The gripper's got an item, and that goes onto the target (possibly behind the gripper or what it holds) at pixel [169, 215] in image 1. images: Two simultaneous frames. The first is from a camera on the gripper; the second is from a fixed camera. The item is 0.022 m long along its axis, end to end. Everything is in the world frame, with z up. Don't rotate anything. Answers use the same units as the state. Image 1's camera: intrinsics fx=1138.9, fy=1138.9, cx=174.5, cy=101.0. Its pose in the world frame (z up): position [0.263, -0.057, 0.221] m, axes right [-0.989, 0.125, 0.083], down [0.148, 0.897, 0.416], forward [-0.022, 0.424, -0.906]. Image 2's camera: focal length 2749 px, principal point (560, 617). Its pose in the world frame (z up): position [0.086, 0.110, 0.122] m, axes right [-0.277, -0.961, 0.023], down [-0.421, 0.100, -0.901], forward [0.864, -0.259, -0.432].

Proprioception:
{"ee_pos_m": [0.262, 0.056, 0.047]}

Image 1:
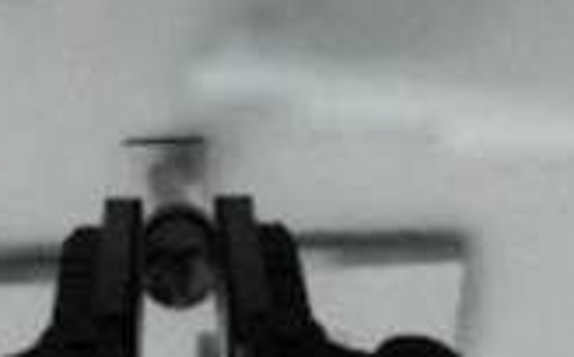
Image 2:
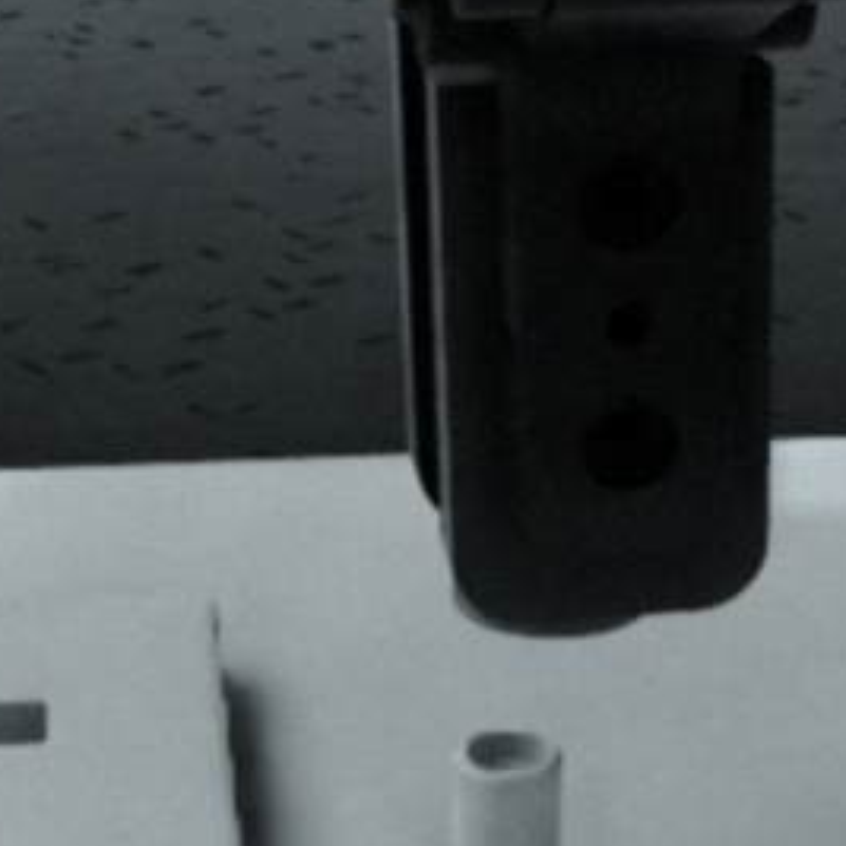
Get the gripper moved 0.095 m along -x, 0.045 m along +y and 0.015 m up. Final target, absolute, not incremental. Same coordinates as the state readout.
[0.167, 0.101, 0.062]
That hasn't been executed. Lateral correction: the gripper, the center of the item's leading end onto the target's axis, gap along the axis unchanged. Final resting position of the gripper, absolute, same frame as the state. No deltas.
[0.263, 0.059, 0.047]
